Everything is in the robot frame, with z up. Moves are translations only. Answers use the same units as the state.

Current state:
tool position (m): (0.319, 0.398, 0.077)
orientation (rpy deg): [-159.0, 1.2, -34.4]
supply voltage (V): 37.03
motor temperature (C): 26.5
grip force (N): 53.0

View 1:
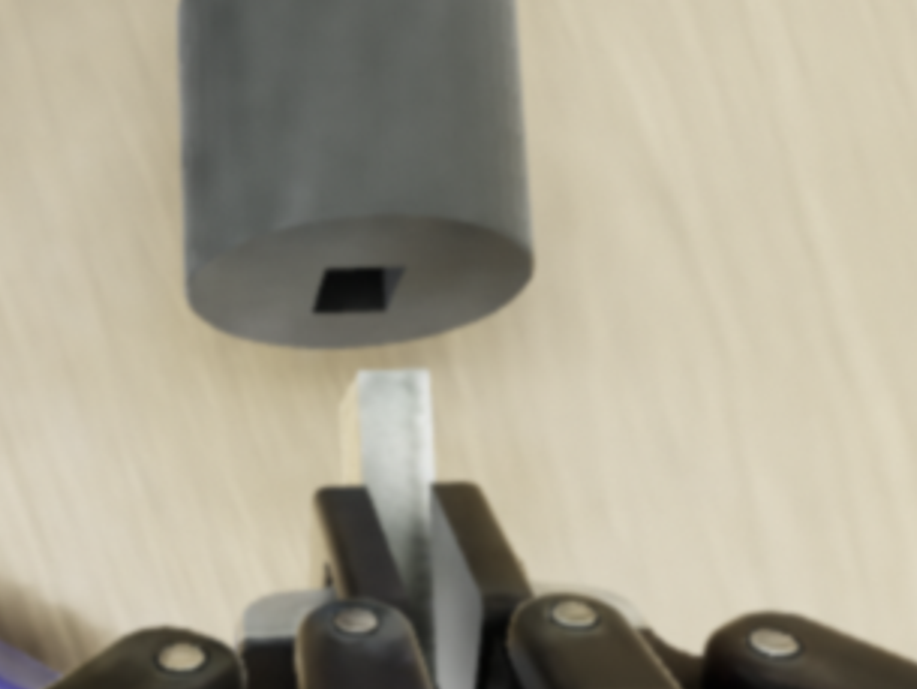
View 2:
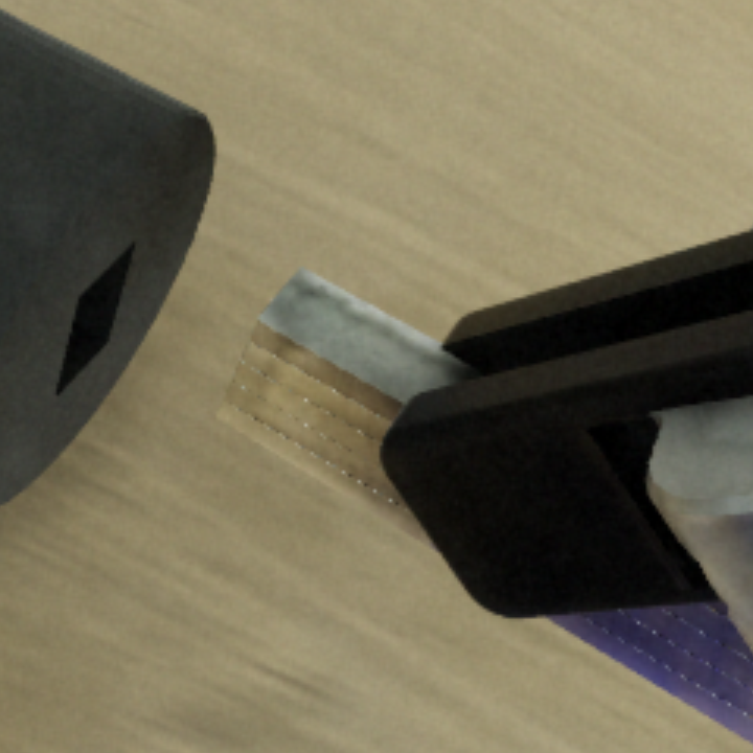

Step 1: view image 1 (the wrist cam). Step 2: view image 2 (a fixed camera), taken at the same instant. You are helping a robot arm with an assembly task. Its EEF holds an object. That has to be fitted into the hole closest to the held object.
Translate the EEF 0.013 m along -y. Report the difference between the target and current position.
(0.000, -0.013, 0.000)

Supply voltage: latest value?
37.03 V
